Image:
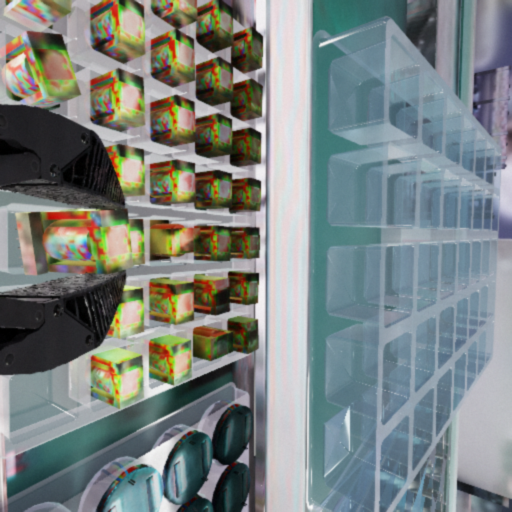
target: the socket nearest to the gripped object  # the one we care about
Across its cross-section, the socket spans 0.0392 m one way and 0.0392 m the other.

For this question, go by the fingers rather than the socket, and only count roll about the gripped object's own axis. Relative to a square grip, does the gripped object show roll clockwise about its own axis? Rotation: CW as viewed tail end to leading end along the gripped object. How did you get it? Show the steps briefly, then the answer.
Across its leading end, its midline runs from (39, 216) to (46, 261)
Square in the fingers, that would run from (42, 216) to (43, 262)
So it's rolled about 8° anticlockwise
So: No
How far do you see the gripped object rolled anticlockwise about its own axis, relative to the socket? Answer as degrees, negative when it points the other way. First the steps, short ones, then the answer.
Across its leading end, its midline runs from (39, 216) to (46, 261)
Matched to the socket, that would run from (43, 216) to (43, 262)
So it's rolled about 9° anticlockwise
So: +9
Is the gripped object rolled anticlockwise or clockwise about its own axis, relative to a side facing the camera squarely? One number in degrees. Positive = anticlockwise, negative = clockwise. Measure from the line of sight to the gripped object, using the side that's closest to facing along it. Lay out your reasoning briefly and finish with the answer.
Across its leading end, its midline runs from (39, 216) to (46, 261)
Square to the camera, that would run from (43, 216) to (43, 262)
So it's rolled about 9° anticlockwise
So: +9
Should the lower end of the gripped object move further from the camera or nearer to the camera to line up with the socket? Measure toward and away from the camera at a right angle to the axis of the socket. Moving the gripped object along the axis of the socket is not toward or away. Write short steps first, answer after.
Leading end at (43, 239), socket at (45, 239)
Gap along the axis ≈ 12.8 mm
Pushed straight in, it lands at (32, 239)
Its miss has a component of 13.2 px nearer to the camera
Scale that way ≈ 1.8 px/mm
Offset = 13.2 / 1.8 = 7.3 mm
So: Further
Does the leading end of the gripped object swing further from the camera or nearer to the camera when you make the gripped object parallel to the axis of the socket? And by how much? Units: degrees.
15° further
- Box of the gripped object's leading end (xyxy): [13, 214, 68, 267]
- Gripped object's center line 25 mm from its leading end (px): (77, 239)
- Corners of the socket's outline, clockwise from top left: (7, 202), (78, 208), (78, 271), (7, 275)
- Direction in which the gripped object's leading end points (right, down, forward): [-0.94, -0.03, 0.34]
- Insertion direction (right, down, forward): [-0.82, -0.04, 0.57]
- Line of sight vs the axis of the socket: 25°
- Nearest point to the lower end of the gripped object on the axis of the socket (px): (56, 240)
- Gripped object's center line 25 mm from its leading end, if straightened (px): (66, 239)
